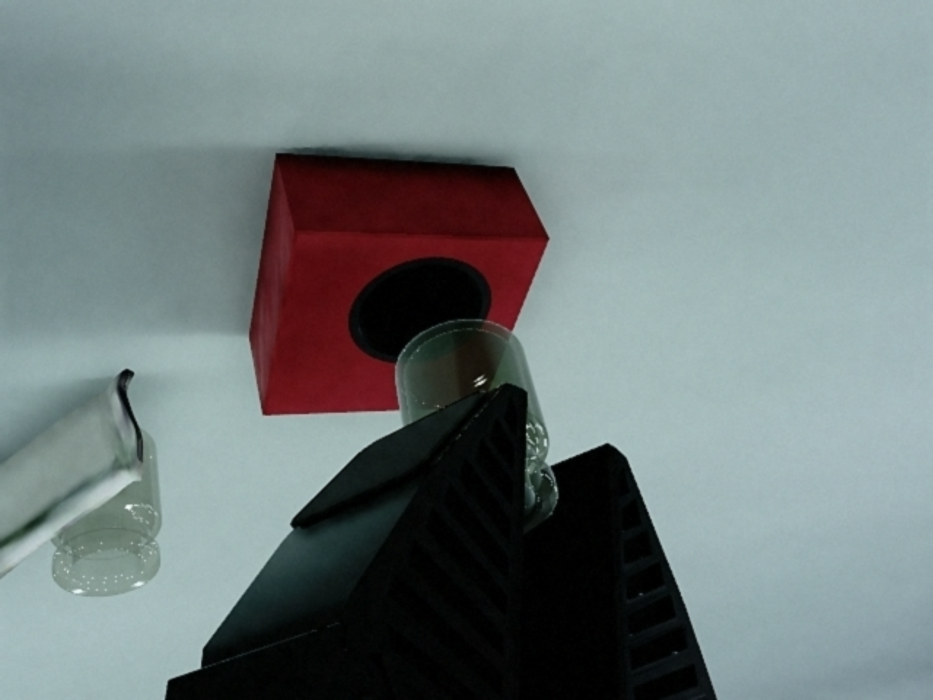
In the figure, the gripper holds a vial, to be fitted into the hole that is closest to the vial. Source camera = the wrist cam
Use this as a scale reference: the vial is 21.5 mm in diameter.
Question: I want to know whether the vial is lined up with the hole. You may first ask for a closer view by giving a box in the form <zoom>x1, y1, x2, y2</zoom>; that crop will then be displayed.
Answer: <zoom>300, 140, 600, 440</zoom>
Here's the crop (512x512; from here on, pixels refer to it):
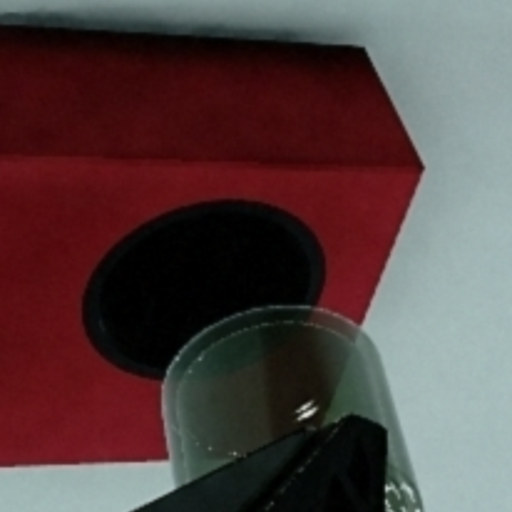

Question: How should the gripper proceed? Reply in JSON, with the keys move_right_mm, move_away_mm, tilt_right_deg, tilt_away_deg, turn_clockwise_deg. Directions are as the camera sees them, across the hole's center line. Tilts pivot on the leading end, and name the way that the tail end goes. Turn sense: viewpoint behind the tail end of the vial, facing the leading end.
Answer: {"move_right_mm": -3.3, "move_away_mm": 2.5, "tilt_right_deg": 6, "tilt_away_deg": 4, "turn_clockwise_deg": 0}

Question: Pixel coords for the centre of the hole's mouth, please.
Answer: (205, 294)

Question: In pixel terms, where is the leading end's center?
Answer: (272, 383)

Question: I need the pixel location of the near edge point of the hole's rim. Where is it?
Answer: (178, 221)

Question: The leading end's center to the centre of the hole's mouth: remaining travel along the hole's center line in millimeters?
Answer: 16.3 mm

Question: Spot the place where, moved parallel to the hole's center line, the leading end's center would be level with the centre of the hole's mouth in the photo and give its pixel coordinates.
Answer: (230, 268)
